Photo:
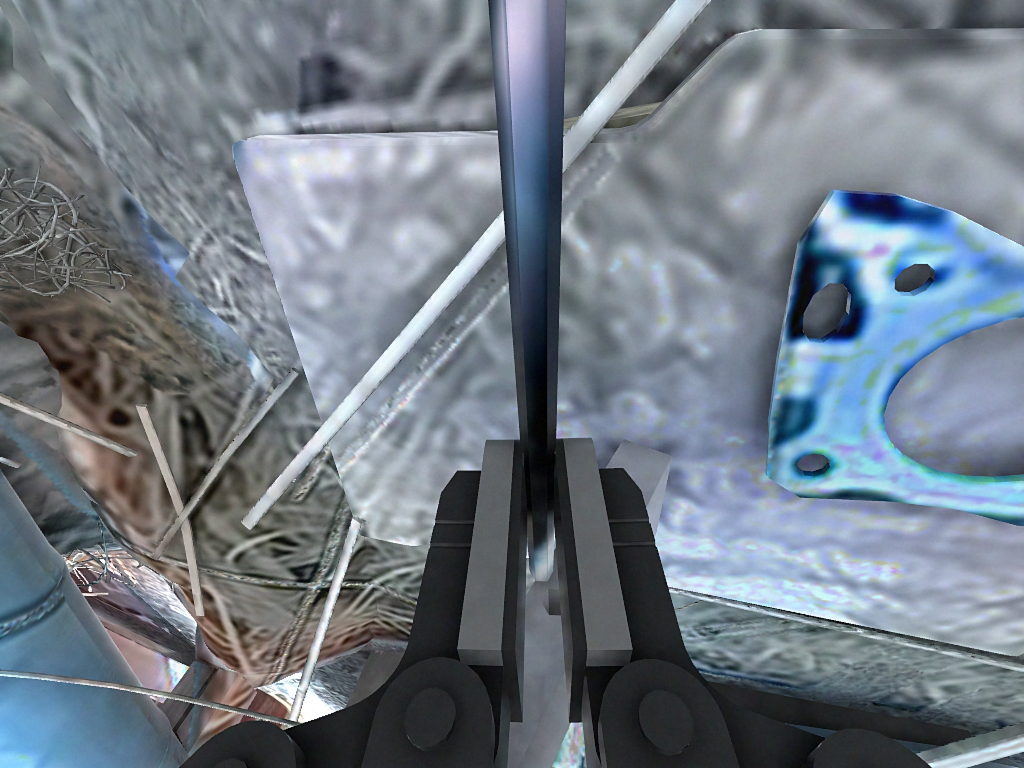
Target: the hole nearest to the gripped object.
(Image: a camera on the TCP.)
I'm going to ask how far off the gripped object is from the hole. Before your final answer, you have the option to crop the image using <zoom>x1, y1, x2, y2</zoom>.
<zoom>420, 450, 610, 640</zoom>
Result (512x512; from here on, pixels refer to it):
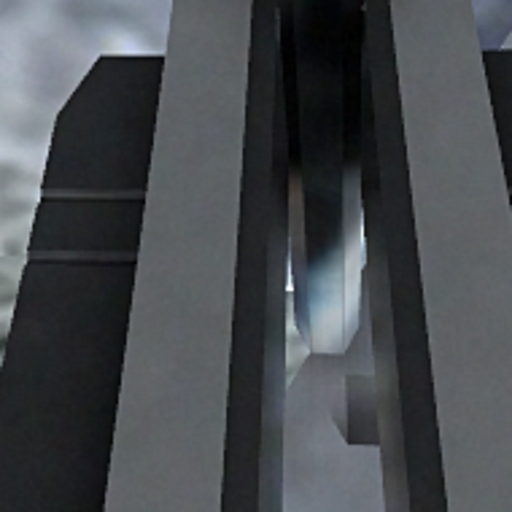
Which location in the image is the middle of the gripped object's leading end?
(326, 325)
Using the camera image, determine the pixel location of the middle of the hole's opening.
(367, 409)
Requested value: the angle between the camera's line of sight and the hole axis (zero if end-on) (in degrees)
28 degrees
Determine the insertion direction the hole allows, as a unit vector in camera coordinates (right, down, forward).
[0.06, 0.80, 0.60]
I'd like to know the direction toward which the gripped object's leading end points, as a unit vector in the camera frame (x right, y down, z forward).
[0.06, 0.69, 0.73]
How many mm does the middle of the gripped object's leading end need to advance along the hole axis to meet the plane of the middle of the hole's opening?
1.4 mm
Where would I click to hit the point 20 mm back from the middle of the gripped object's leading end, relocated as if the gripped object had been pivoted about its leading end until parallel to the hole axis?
(321, 193)
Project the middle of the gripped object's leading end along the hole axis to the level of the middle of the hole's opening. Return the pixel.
(327, 334)
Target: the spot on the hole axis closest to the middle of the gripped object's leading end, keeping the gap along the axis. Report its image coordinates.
(367, 401)
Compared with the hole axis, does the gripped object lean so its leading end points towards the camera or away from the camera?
Away
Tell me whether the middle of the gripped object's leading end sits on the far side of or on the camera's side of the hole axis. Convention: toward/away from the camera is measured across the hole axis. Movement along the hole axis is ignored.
Far side
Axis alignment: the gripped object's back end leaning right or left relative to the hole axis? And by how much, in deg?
Right, 1 degree
